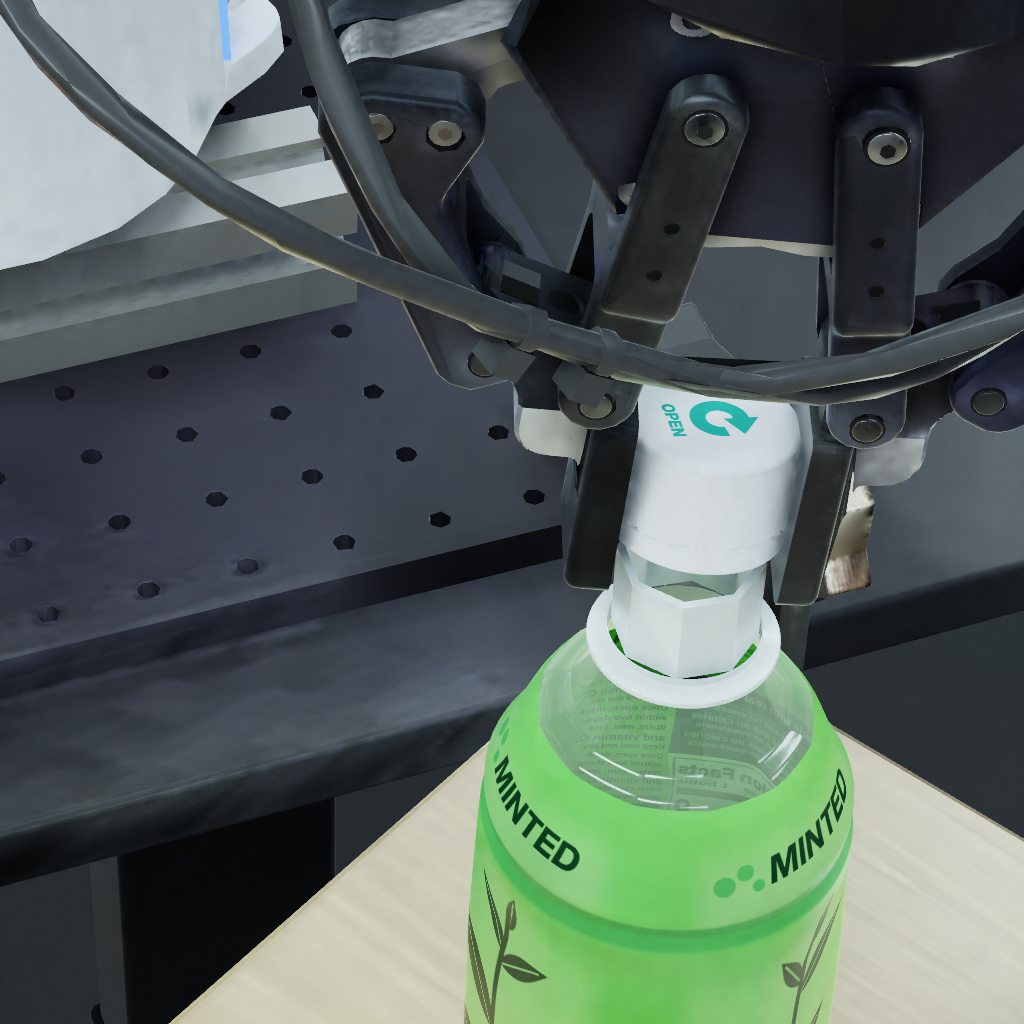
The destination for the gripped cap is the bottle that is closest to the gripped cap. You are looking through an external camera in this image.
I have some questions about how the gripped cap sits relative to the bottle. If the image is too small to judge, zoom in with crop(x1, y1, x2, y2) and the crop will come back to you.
crop(470, 350, 760, 640)
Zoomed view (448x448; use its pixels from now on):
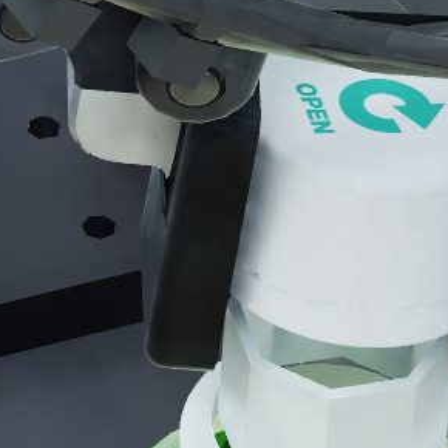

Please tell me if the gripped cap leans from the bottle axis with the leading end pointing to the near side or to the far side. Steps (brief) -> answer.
Leading end at [348, 265]
20 mm back along its center line: [374, 109]
If it were straight, that would be at [362, 125]
The difference has a component of 18.3 px to the far side
At about 6.55 px/mm, that's 18.3 / 6.55 = 2.8 mm
Its back end leans asin(2.8 / 20) = 8° that way, so its leading end points to the near side
Final answer: near side

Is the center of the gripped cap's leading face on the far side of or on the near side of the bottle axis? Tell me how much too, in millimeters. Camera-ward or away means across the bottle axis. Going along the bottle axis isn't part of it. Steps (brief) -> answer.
Leading end at [348, 265], bottle at [343, 317]
Gap along the axis ≈ 7.5 mm
Pushed straight on, it lands at [343, 315]
Its miss has a component of 1.2 px to the far side
Scale that way ≈ 6.59 px/mm
Offset = 1.2 / 6.59 = 0.2 mm
Final answer: 0.2 mm to the far side

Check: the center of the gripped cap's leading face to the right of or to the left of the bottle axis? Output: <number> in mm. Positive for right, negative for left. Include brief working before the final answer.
Leading end at [348, 265], bottle at [343, 317]
Gap along the axis ≈ 7.5 mm
Pushed straight on, it lands at [343, 315]
Its miss has a component of 0.0 px right
Scale that way ≈ 9.45 px/mm
Offset = 0.0 / 9.45 = 0.0 mm
Final answer: 0.0

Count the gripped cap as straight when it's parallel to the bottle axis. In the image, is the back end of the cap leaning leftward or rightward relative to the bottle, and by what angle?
Rightward, 3°

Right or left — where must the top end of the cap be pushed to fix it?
It must be pushed to the left.

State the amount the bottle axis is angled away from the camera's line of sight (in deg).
46

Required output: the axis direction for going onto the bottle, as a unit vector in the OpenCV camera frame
[-0.03, 0.72, 0.69]

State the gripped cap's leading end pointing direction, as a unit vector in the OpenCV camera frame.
[-0.11, 0.80, 0.59]

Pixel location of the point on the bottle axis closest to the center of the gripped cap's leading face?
[348, 266]
